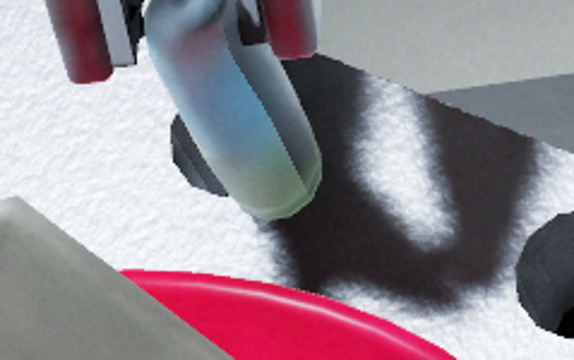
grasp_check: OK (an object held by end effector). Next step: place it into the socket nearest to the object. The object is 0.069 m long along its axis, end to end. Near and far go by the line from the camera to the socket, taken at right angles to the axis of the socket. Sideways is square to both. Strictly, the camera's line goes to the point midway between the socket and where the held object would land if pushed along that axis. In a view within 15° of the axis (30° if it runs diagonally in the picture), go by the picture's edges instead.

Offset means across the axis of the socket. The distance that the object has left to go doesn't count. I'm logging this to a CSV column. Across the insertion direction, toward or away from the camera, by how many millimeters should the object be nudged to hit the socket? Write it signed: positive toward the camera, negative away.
-6
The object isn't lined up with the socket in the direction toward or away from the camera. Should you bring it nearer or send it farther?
Farther
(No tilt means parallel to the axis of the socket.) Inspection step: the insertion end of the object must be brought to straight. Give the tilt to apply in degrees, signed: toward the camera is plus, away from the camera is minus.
3°
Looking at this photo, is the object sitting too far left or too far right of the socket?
It's sitting too far right.
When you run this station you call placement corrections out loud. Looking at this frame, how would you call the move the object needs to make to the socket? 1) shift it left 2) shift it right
1
